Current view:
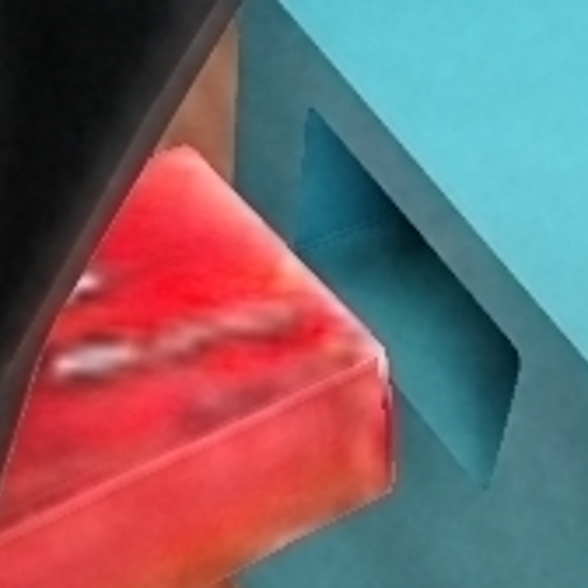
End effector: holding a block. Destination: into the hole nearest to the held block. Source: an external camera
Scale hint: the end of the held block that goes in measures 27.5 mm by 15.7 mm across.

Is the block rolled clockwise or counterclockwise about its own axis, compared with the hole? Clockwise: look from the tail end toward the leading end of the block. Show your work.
Across its leading end, its midline runs from [203, 217] to [398, 424]
Matched to the hole, that would run from [201, 197] to [397, 441]
So it's rolled about 8° counterclockwise
Answer: counterclockwise

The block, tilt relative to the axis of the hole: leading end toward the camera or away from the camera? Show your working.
Leading end at [297, 316]
20 mm back along its center line: [66, 421]
If it were straight, that would be at [64, 409]
The difference has a component of 4.7 px away from the camera
At about 3.99 px/mm, that's 4.7 / 3.99 = 1.2 mm
Its tail end leans asin(1.2 / 20) = 3° that way, so its leading end points toward the camera
Answer: toward

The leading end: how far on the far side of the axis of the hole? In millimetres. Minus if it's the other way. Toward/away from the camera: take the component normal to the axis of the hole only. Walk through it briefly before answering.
Leading end at [297, 316], hole at [400, 304]
Gap along the axis ≈ 8.9 mm
Pushed straight in, it lands at [390, 279]
Its miss has a component of 0.1 px toward the camera
Scale that way ≈ 5.81 px/mm
Offset = 0.1 / 5.81 = 0.0 mm
Answer: 0.0

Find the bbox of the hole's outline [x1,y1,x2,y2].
[293, 100, 524, 496]

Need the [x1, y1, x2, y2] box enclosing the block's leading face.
[190, 133, 400, 494]

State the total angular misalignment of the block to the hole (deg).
4°
